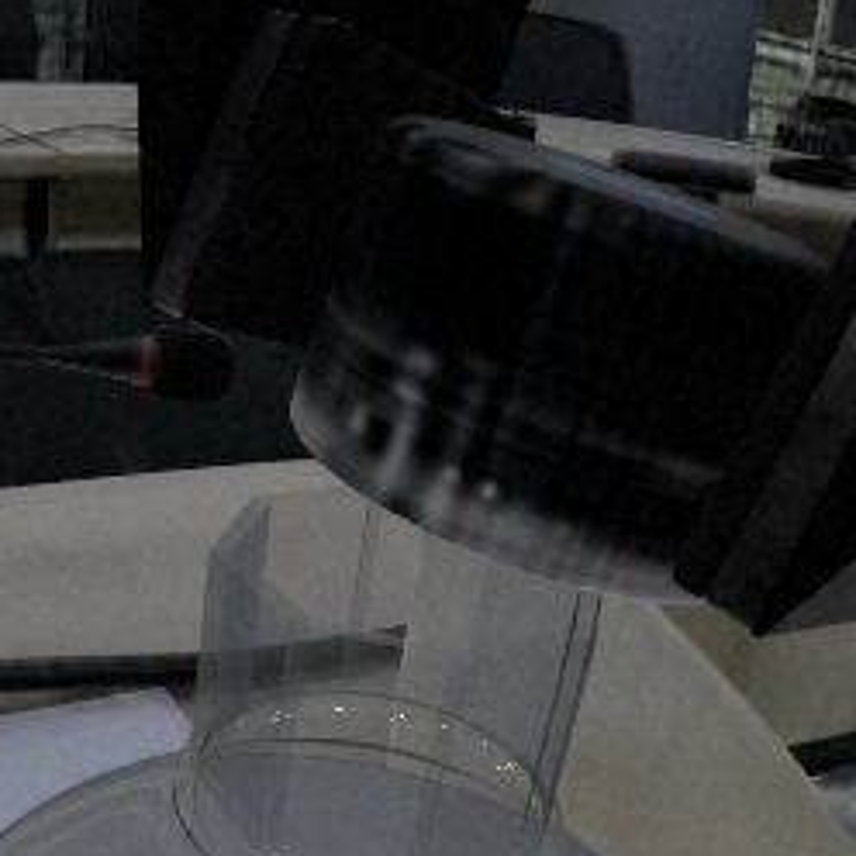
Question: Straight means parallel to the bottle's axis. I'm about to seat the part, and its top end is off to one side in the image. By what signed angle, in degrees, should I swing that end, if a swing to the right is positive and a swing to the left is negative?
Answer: -8.2°
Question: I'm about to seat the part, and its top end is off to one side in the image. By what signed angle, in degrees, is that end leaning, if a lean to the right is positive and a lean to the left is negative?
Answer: 8.2°
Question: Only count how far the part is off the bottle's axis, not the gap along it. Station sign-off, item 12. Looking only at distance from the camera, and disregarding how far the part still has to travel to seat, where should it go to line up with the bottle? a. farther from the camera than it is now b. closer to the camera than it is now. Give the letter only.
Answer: b
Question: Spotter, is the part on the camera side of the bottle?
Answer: No
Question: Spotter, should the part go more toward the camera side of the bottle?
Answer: Yes
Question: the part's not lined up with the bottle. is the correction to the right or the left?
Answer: to the left
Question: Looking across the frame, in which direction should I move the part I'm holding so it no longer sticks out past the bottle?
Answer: To the left.
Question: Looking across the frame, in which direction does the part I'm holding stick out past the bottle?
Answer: To the right.
